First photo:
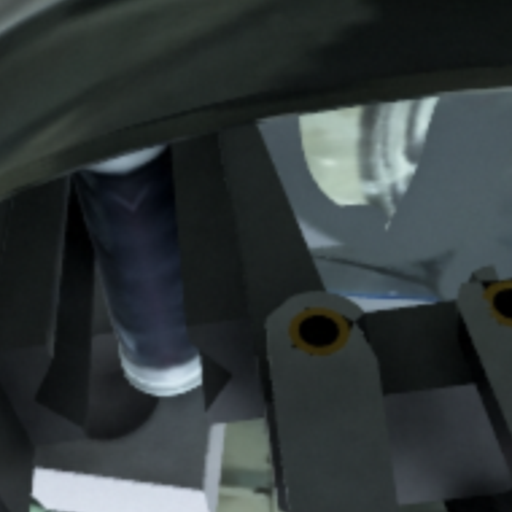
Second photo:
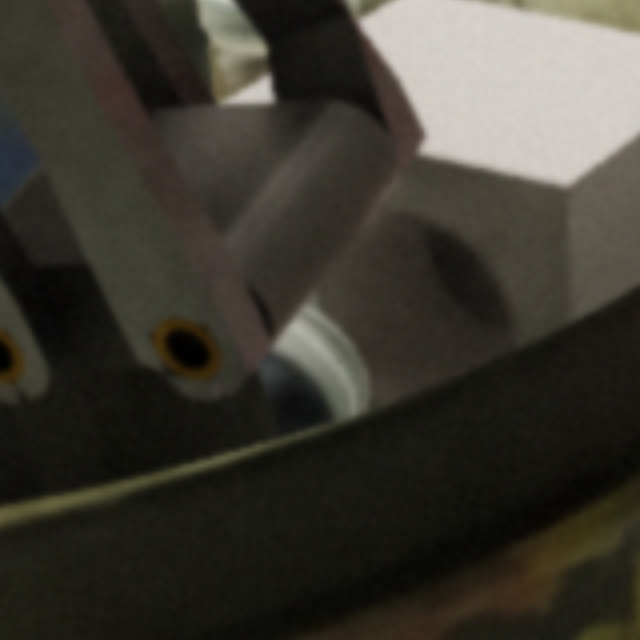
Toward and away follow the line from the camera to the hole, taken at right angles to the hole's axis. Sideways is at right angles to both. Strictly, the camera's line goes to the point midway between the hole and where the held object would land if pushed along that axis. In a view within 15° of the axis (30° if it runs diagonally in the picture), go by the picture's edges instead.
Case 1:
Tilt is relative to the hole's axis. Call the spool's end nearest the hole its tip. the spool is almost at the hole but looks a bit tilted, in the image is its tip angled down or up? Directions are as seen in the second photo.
its tip is angled up.
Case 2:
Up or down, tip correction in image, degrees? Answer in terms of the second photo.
Down 17°
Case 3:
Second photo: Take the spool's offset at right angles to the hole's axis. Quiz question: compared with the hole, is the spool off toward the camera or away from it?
Away from it
